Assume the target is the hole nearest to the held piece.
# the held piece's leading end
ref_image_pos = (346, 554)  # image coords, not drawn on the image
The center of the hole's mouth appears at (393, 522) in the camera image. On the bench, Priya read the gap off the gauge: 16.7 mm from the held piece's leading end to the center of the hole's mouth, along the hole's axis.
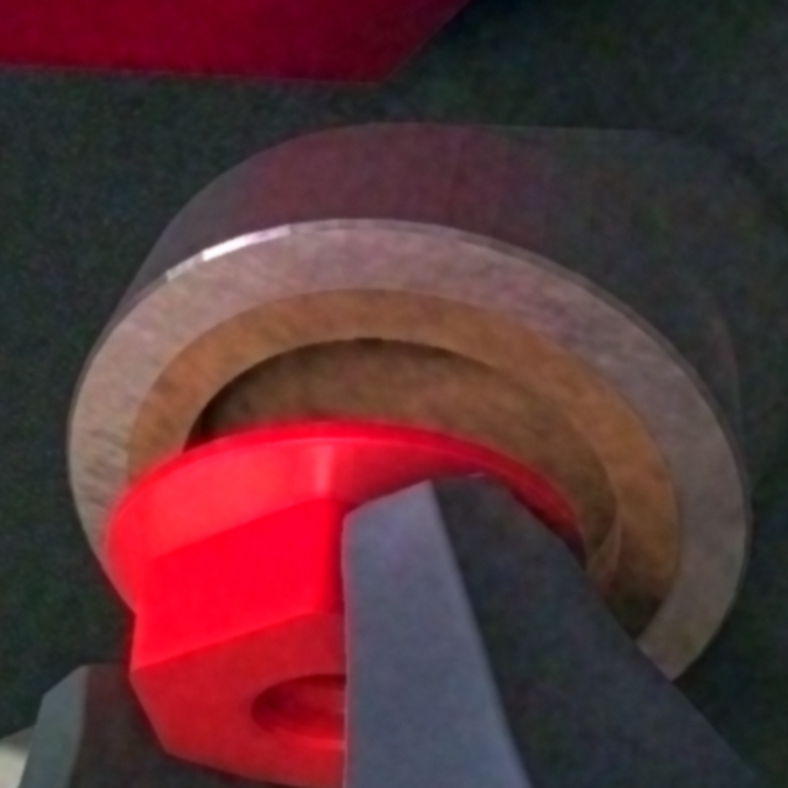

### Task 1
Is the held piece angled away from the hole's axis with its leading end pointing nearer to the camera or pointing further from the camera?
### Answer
Nearer
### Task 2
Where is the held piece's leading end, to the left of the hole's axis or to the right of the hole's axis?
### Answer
Left
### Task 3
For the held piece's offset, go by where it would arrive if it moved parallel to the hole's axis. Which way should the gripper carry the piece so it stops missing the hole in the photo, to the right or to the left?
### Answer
It should carry it to the right.
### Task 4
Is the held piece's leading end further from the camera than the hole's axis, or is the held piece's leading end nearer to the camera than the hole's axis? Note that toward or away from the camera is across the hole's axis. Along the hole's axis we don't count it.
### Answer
Nearer
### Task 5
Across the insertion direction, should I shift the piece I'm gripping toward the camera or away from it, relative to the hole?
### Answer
I should shift it away from the camera.
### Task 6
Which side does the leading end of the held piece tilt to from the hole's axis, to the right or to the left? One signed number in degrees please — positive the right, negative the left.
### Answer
-12
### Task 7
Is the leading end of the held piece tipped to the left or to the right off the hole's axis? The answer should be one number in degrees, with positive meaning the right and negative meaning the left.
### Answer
-12
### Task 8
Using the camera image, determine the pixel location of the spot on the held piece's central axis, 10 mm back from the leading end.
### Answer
(343, 680)
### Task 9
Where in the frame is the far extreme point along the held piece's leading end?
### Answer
(311, 657)
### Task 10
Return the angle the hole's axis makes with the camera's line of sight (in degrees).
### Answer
43°
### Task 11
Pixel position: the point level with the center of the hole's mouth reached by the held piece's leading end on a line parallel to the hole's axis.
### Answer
(381, 419)
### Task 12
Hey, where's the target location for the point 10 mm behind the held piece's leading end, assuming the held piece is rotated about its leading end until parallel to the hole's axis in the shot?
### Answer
(319, 655)
